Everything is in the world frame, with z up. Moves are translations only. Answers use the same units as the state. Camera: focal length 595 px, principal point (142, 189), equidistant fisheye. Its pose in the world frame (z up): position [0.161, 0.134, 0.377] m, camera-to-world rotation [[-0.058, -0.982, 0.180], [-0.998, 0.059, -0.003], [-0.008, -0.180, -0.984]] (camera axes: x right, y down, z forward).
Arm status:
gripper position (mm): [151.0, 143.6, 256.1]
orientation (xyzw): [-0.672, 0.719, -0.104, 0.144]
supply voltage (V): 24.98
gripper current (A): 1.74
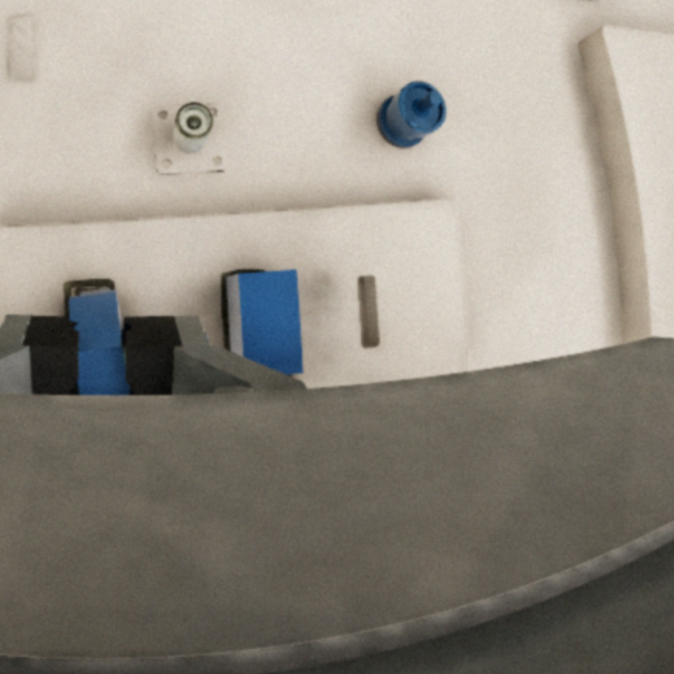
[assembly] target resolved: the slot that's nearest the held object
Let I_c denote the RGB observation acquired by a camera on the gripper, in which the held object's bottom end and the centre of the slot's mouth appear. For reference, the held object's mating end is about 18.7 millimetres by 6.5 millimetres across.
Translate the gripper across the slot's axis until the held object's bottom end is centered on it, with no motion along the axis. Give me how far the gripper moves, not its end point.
[-0.5, 2.8, 0.0]
